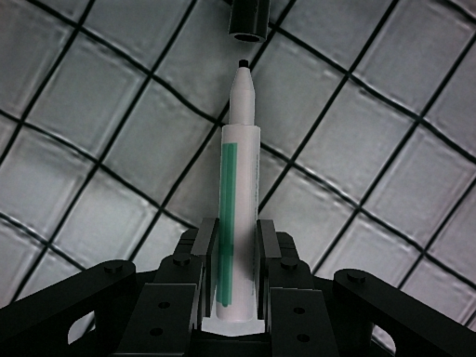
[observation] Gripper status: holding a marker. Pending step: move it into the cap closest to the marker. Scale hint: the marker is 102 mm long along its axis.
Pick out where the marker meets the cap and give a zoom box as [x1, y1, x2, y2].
[180, 0, 310, 130]
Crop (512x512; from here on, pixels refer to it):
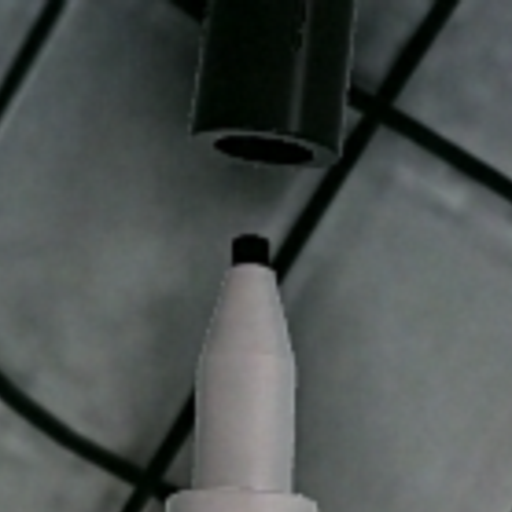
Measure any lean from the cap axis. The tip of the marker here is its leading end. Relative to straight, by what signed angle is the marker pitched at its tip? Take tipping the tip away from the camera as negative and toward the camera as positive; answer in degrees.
-10.6°
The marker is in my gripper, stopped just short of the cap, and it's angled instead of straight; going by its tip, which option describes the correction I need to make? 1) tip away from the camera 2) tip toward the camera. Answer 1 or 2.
2
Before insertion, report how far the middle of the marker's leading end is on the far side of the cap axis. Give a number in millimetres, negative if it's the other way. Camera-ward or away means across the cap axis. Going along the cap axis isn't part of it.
-1.9
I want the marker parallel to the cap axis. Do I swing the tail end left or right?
left
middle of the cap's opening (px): (264, 150)
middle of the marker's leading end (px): (251, 241)
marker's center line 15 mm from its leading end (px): (246, 384)
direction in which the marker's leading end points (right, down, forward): [0.04, -1.00, 0.06]
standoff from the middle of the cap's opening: 9.6 mm
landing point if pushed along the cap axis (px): (263, 145)
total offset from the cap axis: 1.9 mm
